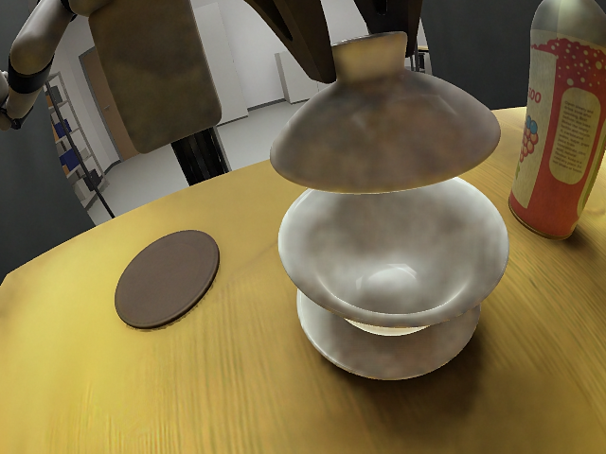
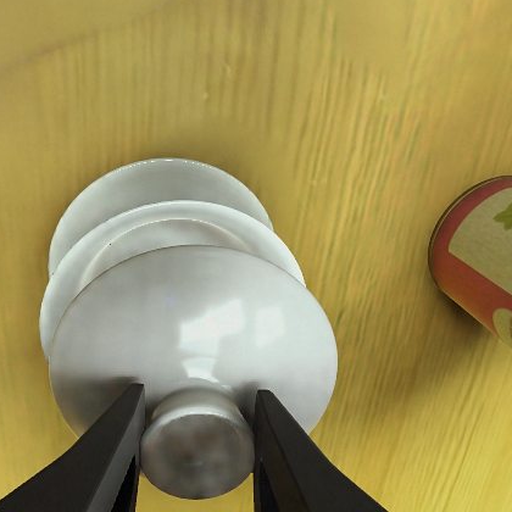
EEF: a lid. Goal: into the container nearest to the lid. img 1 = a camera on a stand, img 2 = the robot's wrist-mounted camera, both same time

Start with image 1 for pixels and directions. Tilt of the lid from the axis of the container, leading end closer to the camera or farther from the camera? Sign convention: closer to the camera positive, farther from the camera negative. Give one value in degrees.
-4

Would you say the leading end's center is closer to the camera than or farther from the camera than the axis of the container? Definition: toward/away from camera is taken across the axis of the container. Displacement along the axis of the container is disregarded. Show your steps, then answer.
Image 1: leading end at (381, 125), container at (394, 218)
Image 2: leading end at (194, 373), container at (178, 328)
Let g be the gap along the axis, d the offset away from image 1's camera, and s the offset to the right in image 1
s ≈ -3.8 mm
In image 1 it looks 29.7 mm out along the axis: 0.78 g + 0.63 d + 0.02 s = 29.7
In image 2 it looks 12.4 mm out along the axis: 0.55 g - 0.6 d + 0.59 s = 12.4
Solving: g = 33.3 mm, d = 6.1 mm
Final answer: farther
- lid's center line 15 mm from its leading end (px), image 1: (372, 81)
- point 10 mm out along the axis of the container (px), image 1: (395, 195)
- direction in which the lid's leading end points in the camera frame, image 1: [0.31, 0.71, 0.63]
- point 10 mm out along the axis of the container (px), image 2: (182, 345)
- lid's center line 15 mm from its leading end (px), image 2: (196, 413)
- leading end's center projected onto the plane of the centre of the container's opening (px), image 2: (179, 308)
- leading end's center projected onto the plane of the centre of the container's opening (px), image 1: (384, 208)

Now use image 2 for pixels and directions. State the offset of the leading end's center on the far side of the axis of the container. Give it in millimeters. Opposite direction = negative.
-7.1

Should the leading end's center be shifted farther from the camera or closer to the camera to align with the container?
farther
